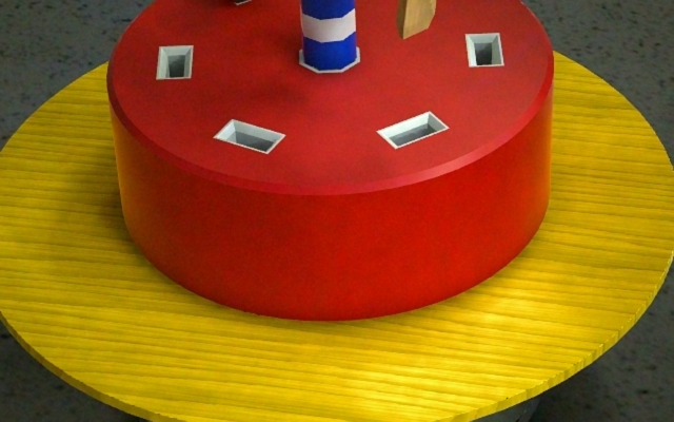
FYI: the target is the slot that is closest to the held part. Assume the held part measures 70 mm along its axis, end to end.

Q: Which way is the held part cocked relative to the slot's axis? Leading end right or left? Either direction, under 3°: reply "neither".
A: left

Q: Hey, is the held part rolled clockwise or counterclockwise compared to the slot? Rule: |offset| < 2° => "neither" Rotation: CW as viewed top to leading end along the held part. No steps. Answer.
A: counterclockwise
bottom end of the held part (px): (413, 33)
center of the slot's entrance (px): (412, 129)
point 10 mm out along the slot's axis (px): (412, 92)
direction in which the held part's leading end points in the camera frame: [-0.07, 0.76, 0.64]
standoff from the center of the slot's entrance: 24.8 mm
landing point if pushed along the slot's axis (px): (415, 128)
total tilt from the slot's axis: 7°
